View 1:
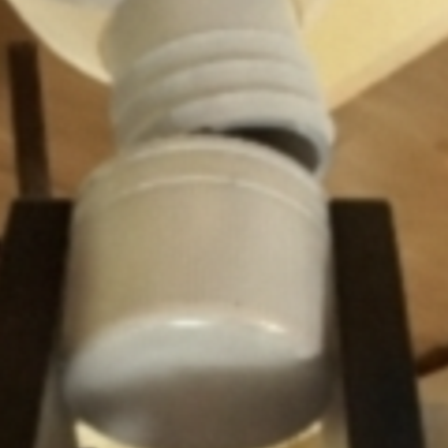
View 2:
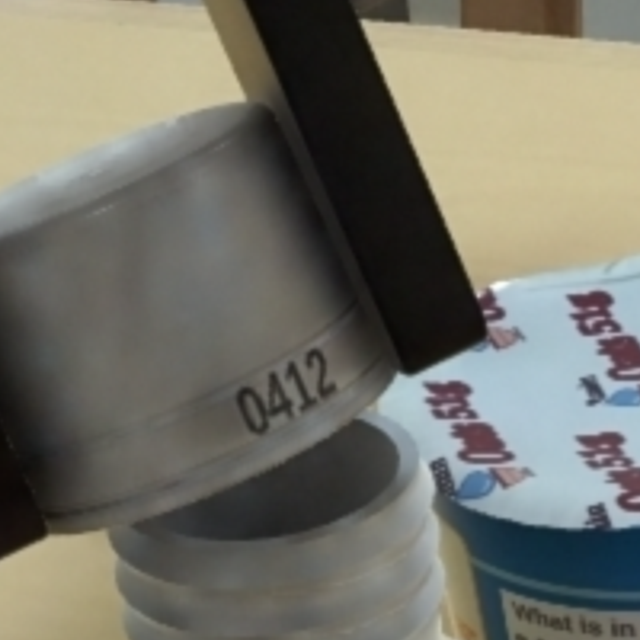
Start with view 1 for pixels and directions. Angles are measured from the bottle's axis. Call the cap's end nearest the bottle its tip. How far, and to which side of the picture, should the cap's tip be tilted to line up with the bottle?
10° to the left

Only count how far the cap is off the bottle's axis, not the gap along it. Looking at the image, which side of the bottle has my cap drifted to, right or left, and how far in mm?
Left, 4.8 mm

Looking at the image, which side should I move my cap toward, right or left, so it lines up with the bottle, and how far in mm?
Right, 4.8 mm

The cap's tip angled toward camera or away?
away

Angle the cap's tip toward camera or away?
toward

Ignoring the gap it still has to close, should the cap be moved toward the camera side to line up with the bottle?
Yes
